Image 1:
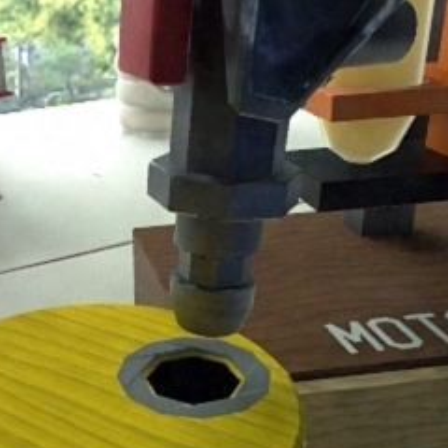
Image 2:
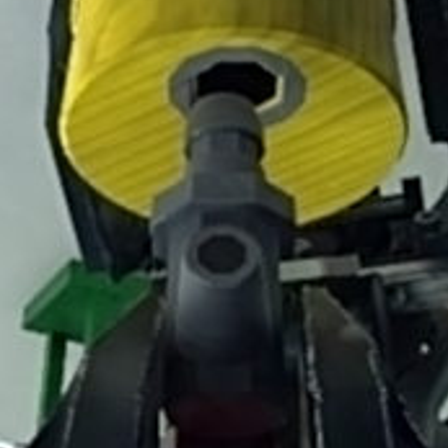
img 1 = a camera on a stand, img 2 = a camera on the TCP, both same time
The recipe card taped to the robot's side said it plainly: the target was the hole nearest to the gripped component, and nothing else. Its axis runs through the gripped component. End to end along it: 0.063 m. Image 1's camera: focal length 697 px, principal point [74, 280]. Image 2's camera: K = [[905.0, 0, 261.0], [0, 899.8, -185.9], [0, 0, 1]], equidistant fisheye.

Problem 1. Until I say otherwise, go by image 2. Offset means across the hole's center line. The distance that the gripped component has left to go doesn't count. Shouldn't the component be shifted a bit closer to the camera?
No
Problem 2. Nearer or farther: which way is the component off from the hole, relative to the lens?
Nearer
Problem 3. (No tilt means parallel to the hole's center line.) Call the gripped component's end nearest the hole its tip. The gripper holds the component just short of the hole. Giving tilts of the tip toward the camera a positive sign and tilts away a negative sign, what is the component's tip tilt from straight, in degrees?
-5°
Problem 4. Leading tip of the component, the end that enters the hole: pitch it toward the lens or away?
Toward the lens
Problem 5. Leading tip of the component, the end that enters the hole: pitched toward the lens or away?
Away
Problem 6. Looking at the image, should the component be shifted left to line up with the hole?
No
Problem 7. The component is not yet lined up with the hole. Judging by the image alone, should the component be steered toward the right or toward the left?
Toward the right
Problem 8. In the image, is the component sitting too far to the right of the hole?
No
